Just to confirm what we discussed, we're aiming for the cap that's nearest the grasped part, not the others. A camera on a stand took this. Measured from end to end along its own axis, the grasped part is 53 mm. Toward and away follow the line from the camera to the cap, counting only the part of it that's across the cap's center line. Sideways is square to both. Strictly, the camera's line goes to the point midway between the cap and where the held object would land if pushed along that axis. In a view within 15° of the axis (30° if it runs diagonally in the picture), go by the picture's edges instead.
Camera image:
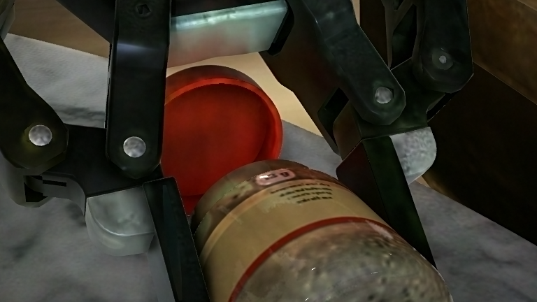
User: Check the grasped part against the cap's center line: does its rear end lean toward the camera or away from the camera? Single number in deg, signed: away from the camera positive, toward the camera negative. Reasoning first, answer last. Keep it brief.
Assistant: Leading end at (262, 234)
20 mm back along its center line: (295, 277)
If it were straight, that would be at (295, 285)
The difference has a component of 6.7 px toward the camera
At about 3.19 px/mm, that's 6.7 / 3.19 = 2.1 mm
Its rear end leans asin(2.1 / 20) = 6° that way, so its leading end points away from the camera
So: -6
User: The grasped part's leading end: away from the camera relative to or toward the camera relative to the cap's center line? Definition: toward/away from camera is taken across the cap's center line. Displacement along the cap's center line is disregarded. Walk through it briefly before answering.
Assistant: Leading end at (262, 234), cap at (210, 150)
Gap along the axis ≈ 36.3 mm
Pushed straight in, it lands at (213, 160)
Its miss has a component of 10.1 px away from the camera
Scale that way ≈ 2.98 px/mm
Offset = 10.1 / 2.98 = 3.4 mm
So: Away
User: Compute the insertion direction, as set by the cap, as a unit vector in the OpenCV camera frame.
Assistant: [-0.38, -0.48, 0.79]
